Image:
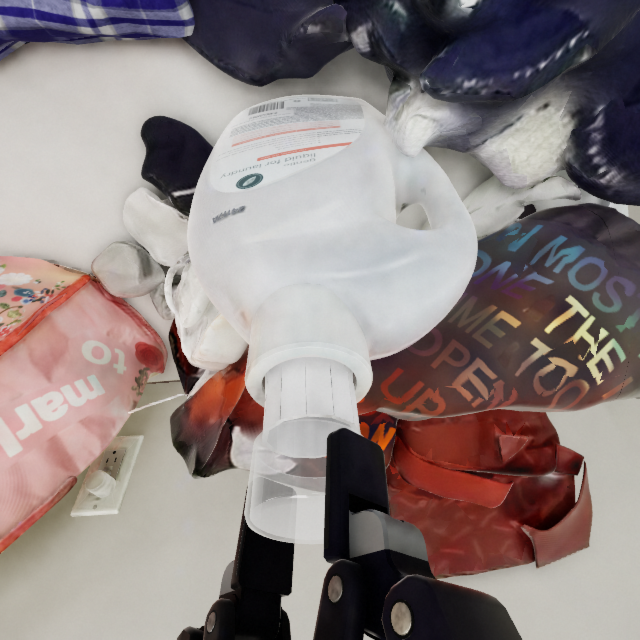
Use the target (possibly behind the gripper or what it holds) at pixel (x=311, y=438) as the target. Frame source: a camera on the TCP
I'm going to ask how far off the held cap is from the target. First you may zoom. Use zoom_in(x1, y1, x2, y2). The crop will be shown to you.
zoom_in(230, 390, 410, 570)
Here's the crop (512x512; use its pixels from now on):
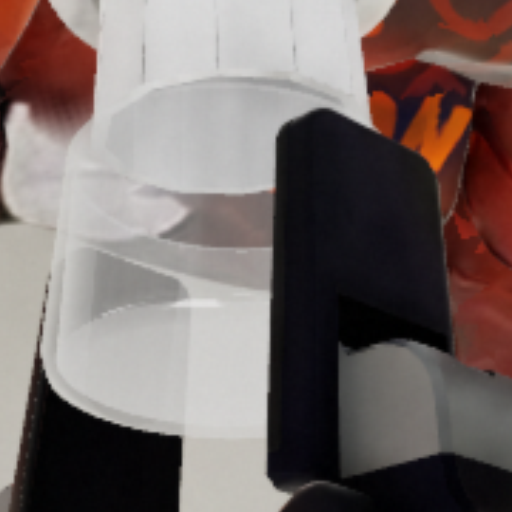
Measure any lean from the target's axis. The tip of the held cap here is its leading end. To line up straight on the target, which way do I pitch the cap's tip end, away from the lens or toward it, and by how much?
Toward the lens, 5°
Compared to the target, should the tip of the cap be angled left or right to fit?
Left.
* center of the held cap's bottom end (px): (232, 174)
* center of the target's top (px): (231, 137)
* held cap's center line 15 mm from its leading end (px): (228, 285)
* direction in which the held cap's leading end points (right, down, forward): [0.02, -0.66, 0.75]
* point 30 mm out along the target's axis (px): (239, 373)
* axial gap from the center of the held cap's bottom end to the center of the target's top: 5 mm
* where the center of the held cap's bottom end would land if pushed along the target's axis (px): (231, 139)
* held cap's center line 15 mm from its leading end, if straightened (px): (235, 288)
